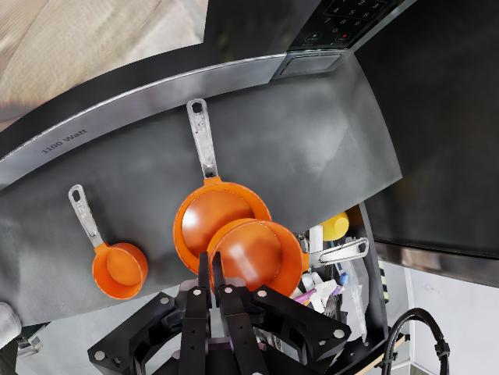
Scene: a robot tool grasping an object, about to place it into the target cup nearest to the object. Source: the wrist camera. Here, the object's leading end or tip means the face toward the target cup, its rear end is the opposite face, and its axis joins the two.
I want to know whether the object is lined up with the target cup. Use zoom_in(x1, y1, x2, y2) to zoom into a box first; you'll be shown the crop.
zoom_in(120, 110, 350, 340)
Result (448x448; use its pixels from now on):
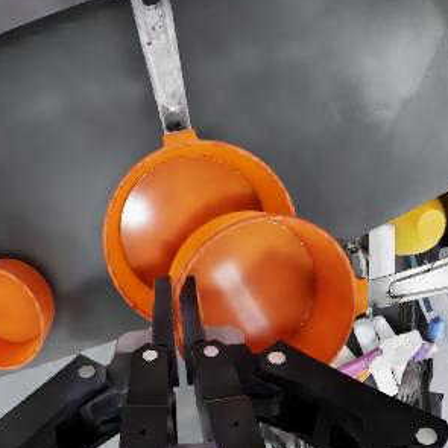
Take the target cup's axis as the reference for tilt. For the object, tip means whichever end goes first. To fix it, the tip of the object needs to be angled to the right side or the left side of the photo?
It needs to be angled to the right side.
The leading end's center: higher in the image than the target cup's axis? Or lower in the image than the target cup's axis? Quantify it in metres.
Lower, 0.0219 m
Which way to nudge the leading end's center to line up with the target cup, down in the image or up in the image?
Up
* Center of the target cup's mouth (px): (203, 240)
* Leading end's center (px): (246, 289)
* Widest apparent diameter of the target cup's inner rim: 188 px
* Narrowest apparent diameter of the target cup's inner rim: 183 px
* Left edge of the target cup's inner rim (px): (106, 240)
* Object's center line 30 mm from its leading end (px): (267, 309)
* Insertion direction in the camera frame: [-0.23, 0.07, 0.97]
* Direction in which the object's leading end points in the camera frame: [-0.28, 0.04, 0.96]
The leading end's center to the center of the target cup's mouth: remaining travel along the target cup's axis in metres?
Hard to tell when looking along the axis: probably 0.0000 to 0.0150 m. A look from the side would help.
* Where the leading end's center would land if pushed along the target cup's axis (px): (243, 286)
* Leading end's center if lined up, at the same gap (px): (204, 241)
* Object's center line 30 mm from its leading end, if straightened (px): (263, 307)
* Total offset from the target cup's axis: 0.0285 m
